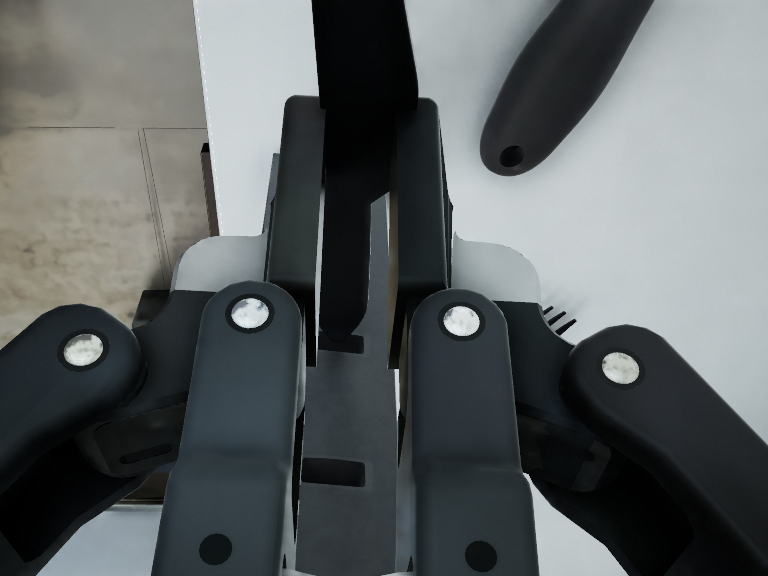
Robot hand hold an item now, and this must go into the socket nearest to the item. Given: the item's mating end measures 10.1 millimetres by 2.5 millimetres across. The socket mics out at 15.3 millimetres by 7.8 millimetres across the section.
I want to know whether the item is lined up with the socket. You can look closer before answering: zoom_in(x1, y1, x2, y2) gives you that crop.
zoom_in(250, 190, 450, 390)
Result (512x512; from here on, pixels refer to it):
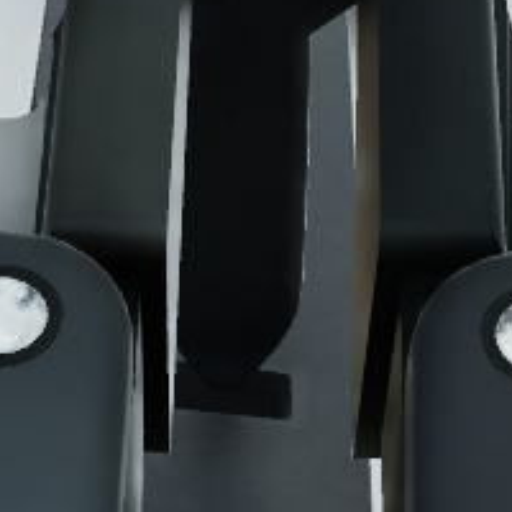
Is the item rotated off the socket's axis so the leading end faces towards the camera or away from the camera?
away
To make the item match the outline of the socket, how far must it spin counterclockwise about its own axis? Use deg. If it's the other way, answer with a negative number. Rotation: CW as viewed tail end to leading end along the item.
-3
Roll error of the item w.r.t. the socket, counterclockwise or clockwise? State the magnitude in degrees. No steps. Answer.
3° counterclockwise
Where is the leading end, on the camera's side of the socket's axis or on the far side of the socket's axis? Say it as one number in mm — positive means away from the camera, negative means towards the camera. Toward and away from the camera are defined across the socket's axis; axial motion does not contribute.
-0.3
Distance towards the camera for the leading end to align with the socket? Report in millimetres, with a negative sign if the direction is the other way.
-0.3
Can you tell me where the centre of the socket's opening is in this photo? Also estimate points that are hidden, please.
(222, 388)
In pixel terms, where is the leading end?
(222, 379)
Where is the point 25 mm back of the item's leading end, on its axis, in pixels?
(226, 304)
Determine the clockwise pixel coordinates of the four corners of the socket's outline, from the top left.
(153, 357), (291, 372), (291, 420), (150, 405)
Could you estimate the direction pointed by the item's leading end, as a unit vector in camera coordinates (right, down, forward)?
[-0.07, 0.34, 0.94]
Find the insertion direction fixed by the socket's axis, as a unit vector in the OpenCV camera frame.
[-0.16, 0.77, 0.62]
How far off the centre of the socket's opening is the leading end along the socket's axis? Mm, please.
1.7 mm
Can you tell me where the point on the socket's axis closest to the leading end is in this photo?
(224, 377)
